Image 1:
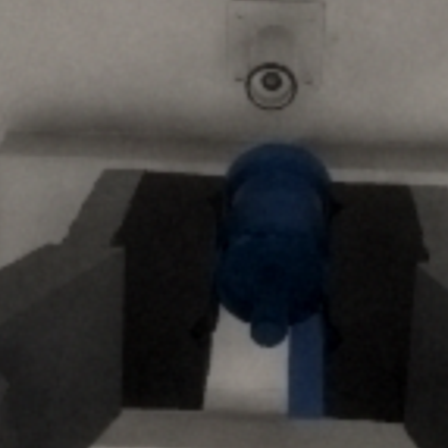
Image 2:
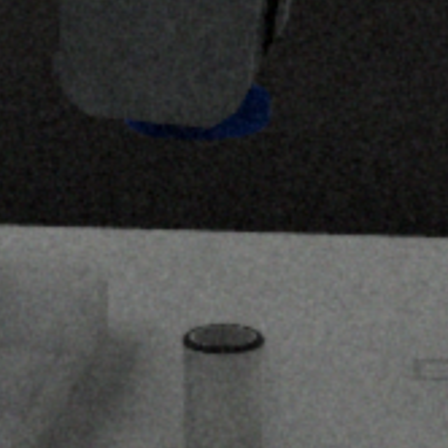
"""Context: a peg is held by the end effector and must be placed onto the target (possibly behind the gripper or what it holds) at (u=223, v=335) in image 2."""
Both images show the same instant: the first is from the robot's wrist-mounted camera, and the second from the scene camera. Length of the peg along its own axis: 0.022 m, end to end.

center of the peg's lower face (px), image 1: [278, 190]
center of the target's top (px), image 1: [270, 88]
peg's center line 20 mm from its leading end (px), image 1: [268, 315]
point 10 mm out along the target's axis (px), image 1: [267, 121]
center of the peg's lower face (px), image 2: [197, 124]
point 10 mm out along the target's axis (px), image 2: [223, 241]
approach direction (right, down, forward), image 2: [0.00, 0.98, 0.20]
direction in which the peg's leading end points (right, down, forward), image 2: [0.00, 0.98, 0.19]
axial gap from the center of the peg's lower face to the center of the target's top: 22.6 mm
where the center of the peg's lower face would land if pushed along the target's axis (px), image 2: [198, 341]
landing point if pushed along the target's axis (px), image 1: [283, 101]

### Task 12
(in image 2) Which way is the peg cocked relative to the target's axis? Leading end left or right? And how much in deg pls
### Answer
left, 0.1°

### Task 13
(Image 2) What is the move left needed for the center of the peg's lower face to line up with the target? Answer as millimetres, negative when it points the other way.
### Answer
-2.5

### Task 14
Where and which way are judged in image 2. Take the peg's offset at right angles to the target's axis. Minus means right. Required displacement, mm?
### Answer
-2.5 mm

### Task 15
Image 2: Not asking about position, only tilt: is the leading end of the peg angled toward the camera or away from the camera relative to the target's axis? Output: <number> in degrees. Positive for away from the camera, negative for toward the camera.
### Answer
-0.7

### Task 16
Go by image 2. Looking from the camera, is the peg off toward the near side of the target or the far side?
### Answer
Near side
